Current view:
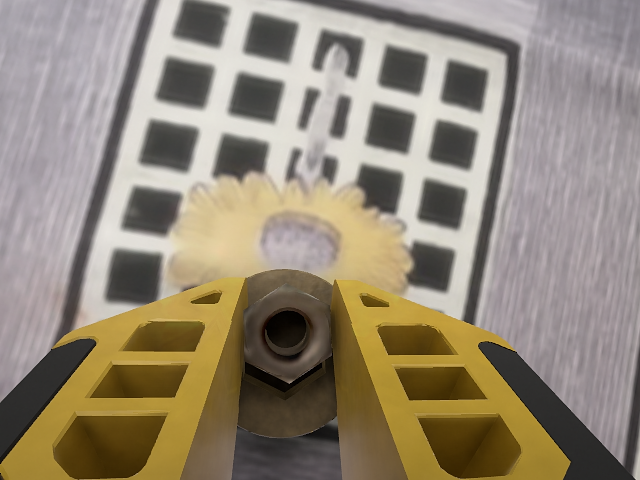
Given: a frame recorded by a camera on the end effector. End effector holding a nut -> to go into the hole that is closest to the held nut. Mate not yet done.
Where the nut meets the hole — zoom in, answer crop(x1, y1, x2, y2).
crop(180, 200, 460, 480)
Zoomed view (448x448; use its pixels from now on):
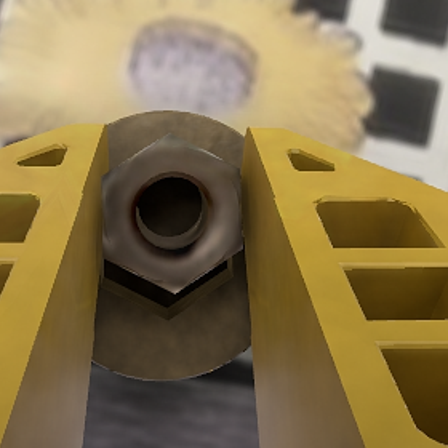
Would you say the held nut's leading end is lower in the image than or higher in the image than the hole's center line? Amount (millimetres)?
higher, 5.8 mm
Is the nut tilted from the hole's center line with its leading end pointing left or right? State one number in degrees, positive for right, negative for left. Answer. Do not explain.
0
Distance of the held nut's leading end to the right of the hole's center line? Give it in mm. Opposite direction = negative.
0.6
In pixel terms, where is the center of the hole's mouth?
(166, 244)
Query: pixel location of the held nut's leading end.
(170, 204)
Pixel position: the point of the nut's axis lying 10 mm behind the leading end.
(171, 211)
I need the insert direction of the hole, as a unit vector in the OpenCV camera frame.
[-0.09, 0.09, 0.99]
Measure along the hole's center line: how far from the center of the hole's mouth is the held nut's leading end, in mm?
Unclear when looking along the axis: about 0 to 8 mm. A look from the side would help.
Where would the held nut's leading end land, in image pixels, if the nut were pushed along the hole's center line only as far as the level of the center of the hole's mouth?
(170, 204)
